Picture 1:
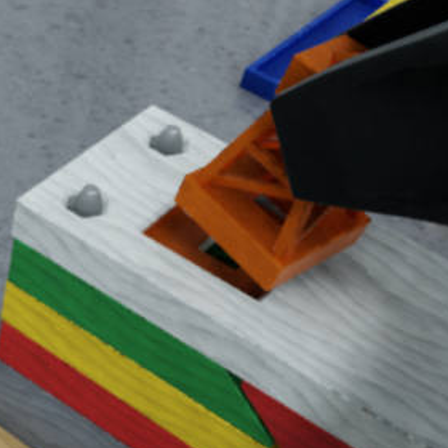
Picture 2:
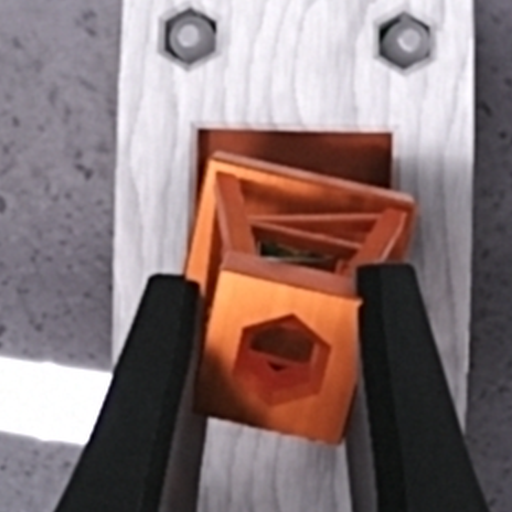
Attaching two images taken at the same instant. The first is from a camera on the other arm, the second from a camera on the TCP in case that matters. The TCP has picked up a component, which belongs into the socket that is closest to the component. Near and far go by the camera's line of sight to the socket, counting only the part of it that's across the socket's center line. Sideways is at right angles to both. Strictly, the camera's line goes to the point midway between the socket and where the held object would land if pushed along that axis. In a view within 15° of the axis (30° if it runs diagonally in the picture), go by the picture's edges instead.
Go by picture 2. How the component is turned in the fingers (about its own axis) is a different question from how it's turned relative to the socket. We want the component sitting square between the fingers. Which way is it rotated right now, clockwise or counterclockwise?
Right now it's rotated clockwise, by 12°.
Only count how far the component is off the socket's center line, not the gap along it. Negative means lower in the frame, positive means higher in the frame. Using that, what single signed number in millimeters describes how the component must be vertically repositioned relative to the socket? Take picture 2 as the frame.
+6 mm
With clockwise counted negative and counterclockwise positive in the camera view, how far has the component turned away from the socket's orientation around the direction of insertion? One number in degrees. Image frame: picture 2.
-12°
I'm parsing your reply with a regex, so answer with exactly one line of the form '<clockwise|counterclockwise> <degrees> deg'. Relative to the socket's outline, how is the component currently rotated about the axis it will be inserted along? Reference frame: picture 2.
clockwise 12 deg
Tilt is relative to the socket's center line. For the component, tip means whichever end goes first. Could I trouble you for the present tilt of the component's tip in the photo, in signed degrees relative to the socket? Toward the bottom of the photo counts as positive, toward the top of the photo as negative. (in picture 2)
-8°
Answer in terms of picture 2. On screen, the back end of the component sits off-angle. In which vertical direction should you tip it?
Up
